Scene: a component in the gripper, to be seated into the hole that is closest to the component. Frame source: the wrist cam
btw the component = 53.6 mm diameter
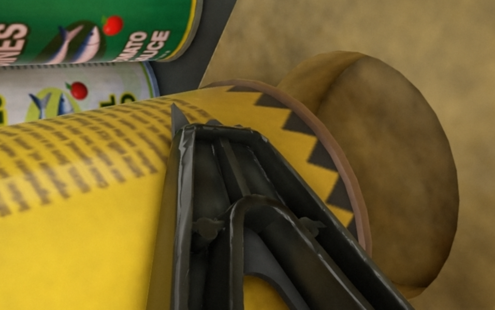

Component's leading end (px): [253, 215]
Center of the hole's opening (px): [340, 180]
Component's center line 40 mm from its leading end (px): [75, 285]
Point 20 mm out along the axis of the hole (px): [270, 194]
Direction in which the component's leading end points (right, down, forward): [0.74, -0.17, 0.65]
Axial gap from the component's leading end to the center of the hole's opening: 23 mm
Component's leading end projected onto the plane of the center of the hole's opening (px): [333, 196]
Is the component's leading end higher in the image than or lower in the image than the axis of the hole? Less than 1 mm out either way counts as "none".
Lower
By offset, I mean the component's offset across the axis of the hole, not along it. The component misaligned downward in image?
Yes
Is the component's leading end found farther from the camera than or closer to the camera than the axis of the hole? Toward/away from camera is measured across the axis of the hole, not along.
Farther
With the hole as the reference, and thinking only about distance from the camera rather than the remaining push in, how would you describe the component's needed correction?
Closer to the camera
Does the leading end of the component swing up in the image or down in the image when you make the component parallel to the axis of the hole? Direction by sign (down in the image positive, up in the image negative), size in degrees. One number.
6
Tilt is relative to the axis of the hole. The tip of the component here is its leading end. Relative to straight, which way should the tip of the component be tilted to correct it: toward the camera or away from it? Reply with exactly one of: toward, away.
toward
